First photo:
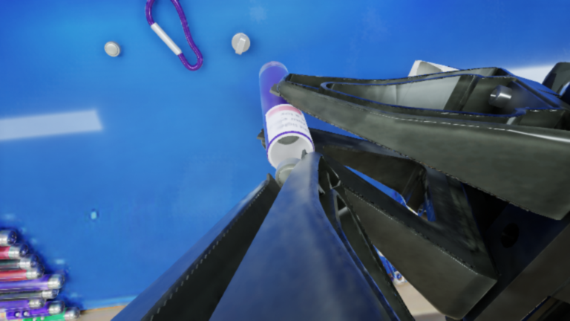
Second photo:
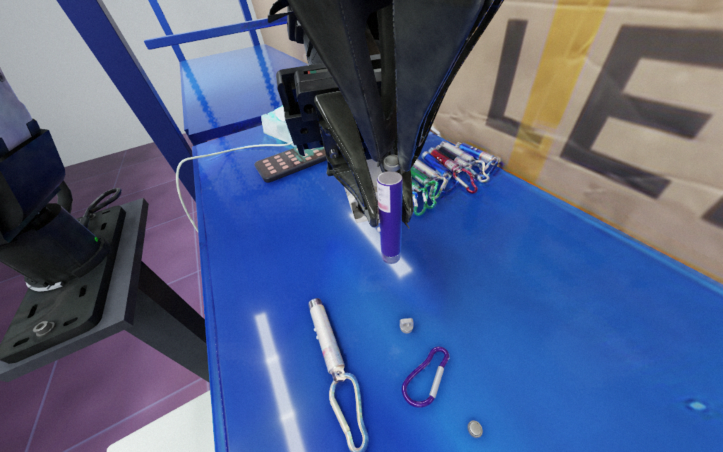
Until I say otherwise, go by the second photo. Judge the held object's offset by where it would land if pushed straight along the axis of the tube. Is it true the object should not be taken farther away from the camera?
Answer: Yes
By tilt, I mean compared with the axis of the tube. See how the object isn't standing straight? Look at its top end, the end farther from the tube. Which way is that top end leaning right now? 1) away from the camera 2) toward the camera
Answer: 2
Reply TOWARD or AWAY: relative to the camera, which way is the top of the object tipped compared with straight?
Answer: TOWARD
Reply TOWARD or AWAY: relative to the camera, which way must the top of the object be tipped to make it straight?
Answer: AWAY
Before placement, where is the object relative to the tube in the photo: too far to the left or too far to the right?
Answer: It's too far to the right.
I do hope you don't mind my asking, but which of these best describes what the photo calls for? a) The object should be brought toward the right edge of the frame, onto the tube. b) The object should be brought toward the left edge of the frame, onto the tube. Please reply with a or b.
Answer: b
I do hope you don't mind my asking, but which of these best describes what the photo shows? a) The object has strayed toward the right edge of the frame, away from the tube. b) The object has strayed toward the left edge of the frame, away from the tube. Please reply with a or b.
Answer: a
